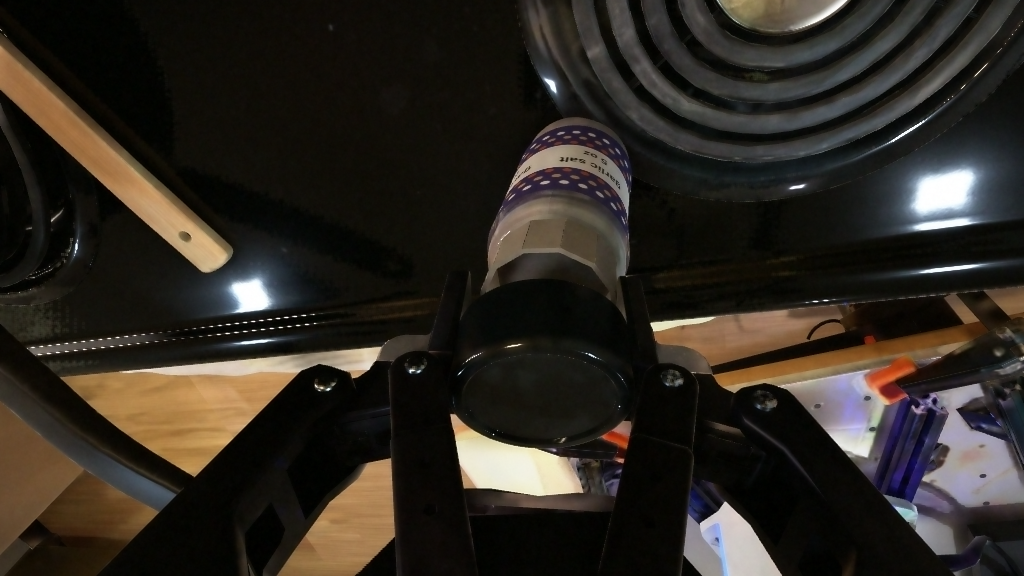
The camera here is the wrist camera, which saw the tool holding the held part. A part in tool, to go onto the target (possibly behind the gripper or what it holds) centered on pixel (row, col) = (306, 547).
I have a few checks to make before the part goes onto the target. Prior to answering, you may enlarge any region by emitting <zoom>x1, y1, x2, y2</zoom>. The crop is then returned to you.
<zoom>440, 210, 690, 460</zoom>
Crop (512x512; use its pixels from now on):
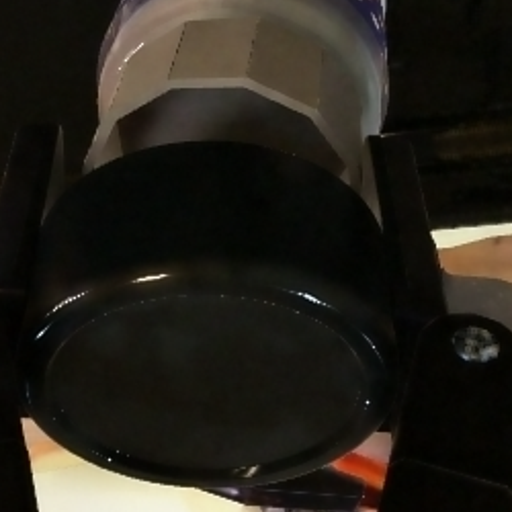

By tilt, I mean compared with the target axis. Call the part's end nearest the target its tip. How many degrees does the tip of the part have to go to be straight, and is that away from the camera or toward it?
9°, away from the camera

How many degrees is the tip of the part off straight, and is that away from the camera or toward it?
9°, toward the camera

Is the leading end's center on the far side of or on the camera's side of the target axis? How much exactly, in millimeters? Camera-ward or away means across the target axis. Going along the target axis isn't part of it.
0.4 mm to the far side

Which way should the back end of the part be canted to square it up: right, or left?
It should be canted left.

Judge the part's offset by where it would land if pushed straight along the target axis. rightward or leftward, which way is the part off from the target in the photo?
rightward
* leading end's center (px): (212,259)
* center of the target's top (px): (220,198)
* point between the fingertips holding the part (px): (212,176)
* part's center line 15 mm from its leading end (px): (208,354)
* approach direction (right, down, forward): [0.17, -0.56, 0.81]
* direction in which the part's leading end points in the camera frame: [0.07, -0.70, 0.71]
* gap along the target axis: 12.8 mm
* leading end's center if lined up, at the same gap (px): (208,256)
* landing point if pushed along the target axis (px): (224,201)
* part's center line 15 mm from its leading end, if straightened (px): (196,338)
